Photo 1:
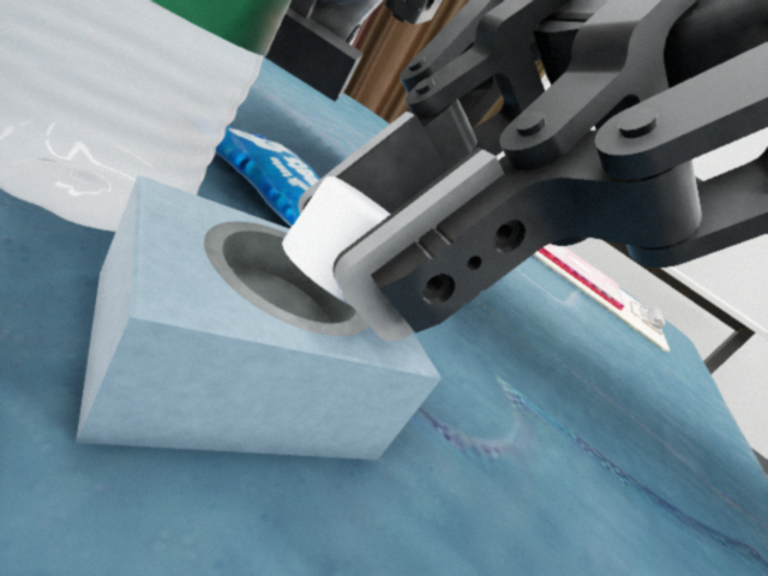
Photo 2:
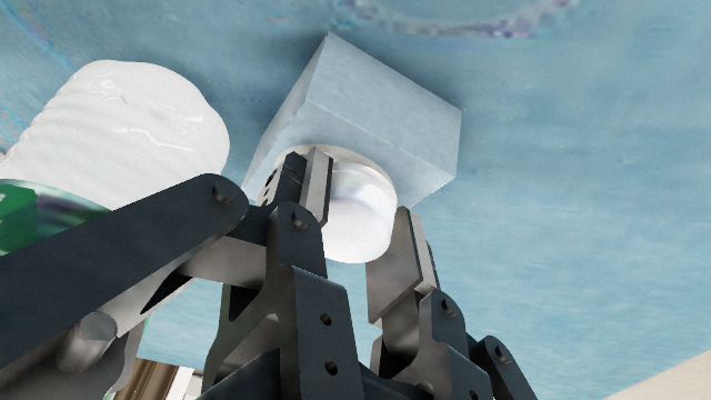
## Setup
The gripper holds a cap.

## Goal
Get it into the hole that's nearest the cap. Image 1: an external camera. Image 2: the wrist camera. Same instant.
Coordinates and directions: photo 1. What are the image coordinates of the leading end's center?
(334, 278)

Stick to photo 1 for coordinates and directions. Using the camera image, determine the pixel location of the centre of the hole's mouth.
(294, 273)

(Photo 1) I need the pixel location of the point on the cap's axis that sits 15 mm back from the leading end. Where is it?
(373, 227)

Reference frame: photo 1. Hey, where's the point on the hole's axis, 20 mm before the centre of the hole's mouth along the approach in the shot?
(334, 203)

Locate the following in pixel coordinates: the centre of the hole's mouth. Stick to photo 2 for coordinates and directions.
(333, 184)

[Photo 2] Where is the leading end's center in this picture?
(353, 193)

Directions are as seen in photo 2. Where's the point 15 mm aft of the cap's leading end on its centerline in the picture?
(344, 226)

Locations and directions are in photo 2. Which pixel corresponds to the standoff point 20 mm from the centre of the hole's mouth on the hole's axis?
(320, 233)

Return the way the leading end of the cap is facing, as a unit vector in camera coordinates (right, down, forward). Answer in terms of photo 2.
[0.18, -0.71, 0.69]

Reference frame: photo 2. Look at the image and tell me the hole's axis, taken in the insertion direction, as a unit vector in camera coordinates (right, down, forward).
[0.19, -0.83, 0.53]

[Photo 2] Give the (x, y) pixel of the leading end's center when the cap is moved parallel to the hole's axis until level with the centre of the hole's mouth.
(355, 182)

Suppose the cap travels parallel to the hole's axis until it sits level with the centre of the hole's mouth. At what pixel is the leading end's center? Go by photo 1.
(324, 293)

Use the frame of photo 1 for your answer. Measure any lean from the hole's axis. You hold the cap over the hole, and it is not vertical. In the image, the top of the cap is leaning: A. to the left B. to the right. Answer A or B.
B

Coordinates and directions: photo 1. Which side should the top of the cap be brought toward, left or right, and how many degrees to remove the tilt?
Left, 6.5°

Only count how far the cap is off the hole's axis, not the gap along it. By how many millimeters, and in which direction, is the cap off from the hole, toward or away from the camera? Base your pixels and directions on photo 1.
1.1 mm toward the camera

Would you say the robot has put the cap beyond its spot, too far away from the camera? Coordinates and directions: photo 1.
No

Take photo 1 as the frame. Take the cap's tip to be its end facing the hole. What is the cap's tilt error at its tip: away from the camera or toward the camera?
The tip is off by 9.5° toward the camera.

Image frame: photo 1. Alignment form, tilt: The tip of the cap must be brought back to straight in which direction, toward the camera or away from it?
The tip must be brought back 9.5° away from the camera.

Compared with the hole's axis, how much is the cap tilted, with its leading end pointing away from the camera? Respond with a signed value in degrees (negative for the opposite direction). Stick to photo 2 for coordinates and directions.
11.4

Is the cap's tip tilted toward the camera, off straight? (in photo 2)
No.
